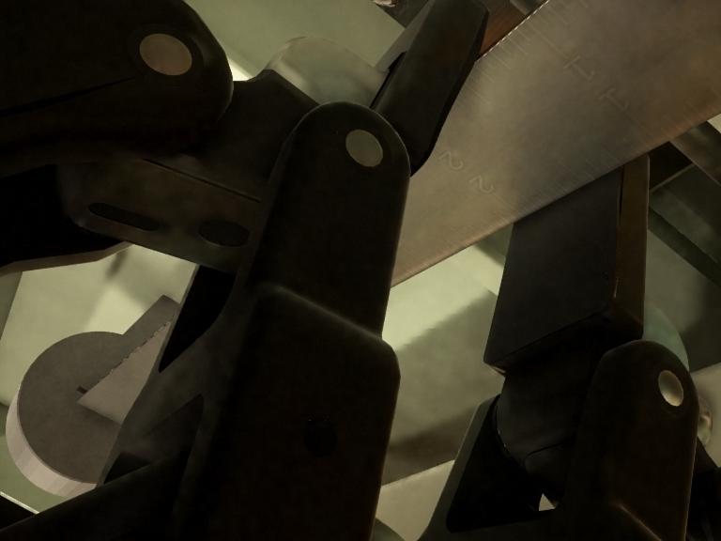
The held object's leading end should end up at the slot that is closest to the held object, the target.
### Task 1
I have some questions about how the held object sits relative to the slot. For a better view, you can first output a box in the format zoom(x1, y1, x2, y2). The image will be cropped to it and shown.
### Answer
zoom(40, 310, 190, 460)
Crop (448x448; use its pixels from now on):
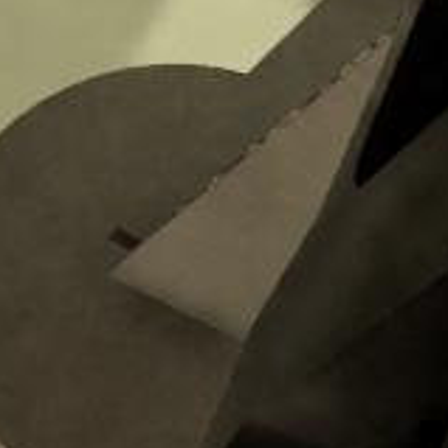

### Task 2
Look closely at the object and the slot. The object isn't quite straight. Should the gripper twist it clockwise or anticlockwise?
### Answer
clockwise

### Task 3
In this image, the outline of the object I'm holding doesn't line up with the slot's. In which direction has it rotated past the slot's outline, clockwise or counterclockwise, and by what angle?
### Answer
Counterclockwise, 5.8°.

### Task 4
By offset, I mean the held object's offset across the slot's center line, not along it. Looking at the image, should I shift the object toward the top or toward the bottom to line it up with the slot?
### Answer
Shift it toward the top of the image.

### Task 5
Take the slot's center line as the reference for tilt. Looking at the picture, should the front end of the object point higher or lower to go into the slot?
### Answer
lower

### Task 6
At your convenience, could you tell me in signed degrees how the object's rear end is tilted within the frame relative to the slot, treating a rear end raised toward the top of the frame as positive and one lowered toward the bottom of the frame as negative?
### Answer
-7.0°

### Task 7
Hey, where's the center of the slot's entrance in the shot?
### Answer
(189,278)

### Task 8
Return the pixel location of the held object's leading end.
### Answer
(187,309)

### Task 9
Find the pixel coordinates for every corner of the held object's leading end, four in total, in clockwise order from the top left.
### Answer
(110,267), (265,344), (262,351), (106,274)

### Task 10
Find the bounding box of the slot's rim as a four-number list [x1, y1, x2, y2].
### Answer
[108, 226, 268, 330]

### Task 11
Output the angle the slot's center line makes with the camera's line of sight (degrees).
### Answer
20.3°

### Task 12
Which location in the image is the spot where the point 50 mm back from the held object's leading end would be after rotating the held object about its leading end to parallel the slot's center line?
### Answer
(276,208)

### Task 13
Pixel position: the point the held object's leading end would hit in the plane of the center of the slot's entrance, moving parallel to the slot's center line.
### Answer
(178,319)
